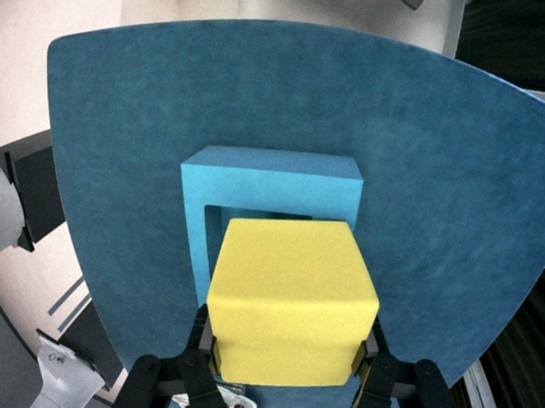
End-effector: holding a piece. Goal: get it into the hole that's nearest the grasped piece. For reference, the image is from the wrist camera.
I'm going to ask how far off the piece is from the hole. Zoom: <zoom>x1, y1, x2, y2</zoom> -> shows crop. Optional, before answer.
<zoom>120, 118, 410, 408</zoom>
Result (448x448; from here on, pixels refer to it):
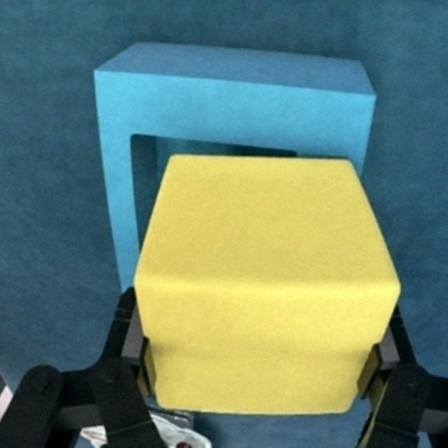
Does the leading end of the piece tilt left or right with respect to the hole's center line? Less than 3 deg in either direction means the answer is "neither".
Left
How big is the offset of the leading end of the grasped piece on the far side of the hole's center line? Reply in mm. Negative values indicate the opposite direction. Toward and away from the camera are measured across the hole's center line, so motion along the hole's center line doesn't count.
-5.6
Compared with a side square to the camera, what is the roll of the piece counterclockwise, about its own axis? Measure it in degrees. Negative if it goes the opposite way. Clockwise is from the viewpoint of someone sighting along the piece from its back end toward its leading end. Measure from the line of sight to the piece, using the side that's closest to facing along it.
-3
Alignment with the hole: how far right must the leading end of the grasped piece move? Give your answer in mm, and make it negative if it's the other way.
-21.5
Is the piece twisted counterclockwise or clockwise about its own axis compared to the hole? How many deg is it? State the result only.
1 deg counterclockwise
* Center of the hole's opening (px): [209, 212]
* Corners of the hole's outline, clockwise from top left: [128, 132], [299, 151], [281, 279], [140, 257]
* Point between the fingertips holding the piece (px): [259, 297]
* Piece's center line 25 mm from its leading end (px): [256, 268]
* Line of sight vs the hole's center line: 38 deg
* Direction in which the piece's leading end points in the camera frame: [0.03, -0.43, 0.90]
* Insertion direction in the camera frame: [0.15, -0.42, 0.89]
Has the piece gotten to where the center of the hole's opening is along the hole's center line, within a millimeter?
No
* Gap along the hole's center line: 9.2 mm
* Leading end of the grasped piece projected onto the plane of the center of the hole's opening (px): [258, 215]
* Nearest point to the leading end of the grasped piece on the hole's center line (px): [205, 224]
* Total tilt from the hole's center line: 7 deg
